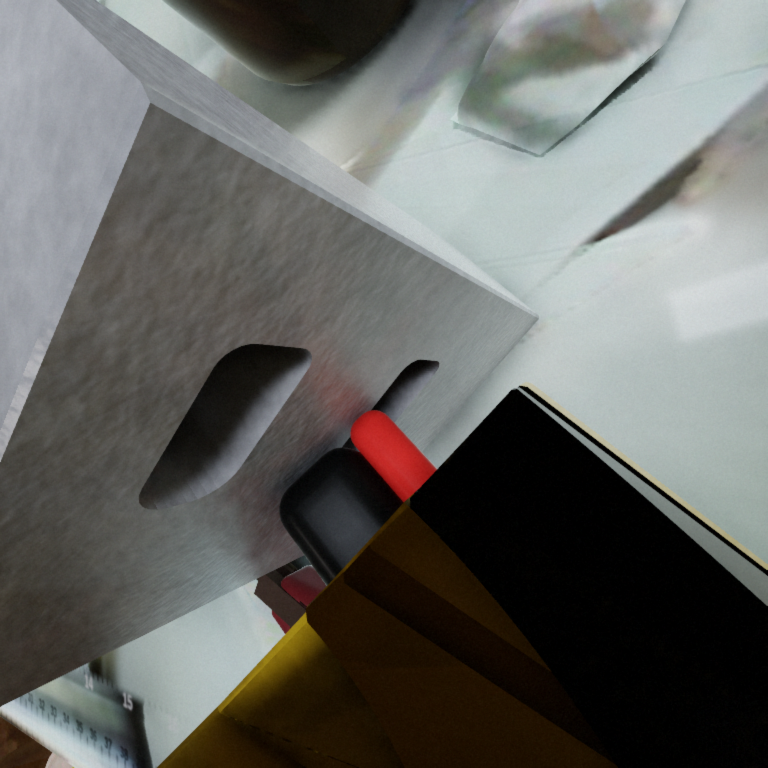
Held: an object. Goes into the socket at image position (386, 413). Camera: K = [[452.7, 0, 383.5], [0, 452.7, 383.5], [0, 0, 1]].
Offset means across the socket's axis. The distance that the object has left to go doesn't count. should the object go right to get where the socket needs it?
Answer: yes

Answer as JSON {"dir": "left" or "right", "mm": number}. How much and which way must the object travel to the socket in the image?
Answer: {"dir": "right", "mm": 10.1}

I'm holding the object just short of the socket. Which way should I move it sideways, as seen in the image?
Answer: Right.

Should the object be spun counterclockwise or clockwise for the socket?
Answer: Counterclockwise

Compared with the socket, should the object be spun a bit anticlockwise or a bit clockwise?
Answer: anticlockwise

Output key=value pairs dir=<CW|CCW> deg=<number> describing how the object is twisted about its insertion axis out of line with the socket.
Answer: dir=CW deg=24

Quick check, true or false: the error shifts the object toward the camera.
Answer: True

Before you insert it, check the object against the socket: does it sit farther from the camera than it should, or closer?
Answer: Closer

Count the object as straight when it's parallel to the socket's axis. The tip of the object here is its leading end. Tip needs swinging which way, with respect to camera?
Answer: Away from the camera.
